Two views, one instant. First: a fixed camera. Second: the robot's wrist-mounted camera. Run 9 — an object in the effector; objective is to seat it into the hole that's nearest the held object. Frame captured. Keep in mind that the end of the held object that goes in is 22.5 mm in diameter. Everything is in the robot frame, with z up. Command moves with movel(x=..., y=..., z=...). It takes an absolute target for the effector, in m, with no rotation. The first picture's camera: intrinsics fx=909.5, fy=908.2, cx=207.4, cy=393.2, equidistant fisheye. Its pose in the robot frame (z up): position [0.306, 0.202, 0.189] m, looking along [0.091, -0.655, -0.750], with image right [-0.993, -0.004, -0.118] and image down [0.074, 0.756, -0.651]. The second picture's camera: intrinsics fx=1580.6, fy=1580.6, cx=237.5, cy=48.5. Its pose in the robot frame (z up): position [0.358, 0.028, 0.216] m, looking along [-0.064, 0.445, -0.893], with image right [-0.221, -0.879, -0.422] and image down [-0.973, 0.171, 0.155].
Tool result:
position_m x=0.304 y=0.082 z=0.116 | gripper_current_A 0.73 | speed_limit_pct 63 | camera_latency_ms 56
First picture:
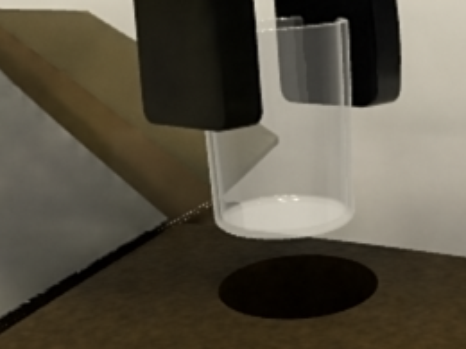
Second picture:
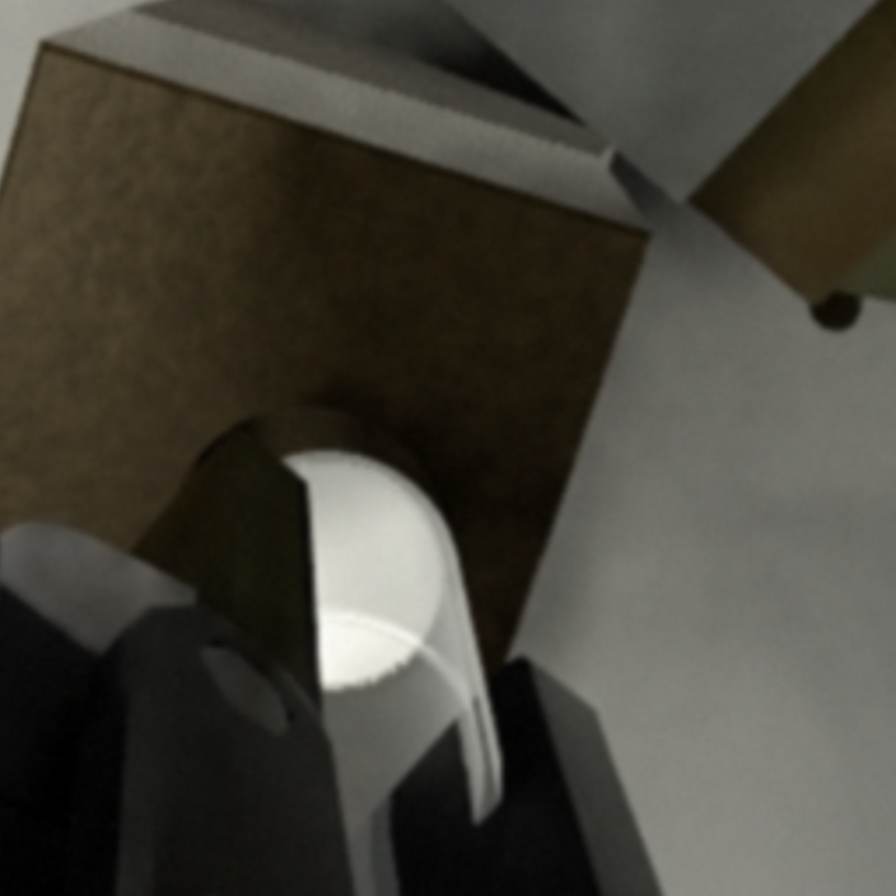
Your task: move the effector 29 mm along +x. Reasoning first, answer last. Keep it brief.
Now at x=0.304 y=0.082 z=0.116
Move by x=0.029 y=0.000 z=0.000
x: 0.304 + 0.029 = 0.333
y: 0.082 + 0.000 = 0.082
z: 0.116 + 0.000 = 0.116
Answer: movel(x=0.333, y=0.082, z=0.116)
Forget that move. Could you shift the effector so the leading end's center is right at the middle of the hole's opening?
movel(x=0.303, y=0.088, z=0.107)
